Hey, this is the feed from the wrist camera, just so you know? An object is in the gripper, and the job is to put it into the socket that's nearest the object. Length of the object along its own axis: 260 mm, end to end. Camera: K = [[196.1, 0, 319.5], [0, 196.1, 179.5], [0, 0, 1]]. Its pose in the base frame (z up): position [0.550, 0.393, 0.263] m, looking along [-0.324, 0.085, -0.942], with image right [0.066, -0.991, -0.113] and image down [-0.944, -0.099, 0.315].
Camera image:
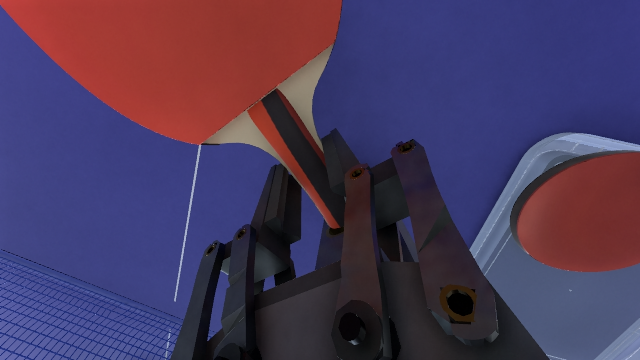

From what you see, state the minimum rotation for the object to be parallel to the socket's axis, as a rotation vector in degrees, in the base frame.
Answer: [-8, 10, 5]
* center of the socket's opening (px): [347, 220]
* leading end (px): [346, 214]
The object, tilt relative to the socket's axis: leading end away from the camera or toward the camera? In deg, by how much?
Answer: away, 13°
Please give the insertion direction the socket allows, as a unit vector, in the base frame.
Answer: [-0.76, -0.65, 0.00]
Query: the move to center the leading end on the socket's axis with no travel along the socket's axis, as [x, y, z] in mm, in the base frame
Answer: [-2.0, 2.3, -0.5]
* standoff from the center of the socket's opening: 4.8 mm
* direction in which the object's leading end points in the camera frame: [0.54, 0.73, 0.41]
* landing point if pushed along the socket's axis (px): [350, 218]
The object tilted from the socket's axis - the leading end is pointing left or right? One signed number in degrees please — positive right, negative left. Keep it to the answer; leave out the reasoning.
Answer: -1
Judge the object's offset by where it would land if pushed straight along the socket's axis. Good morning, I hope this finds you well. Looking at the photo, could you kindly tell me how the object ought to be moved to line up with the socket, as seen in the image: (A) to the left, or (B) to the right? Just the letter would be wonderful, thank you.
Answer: A
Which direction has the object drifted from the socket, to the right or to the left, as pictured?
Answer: It has drifted to the right.
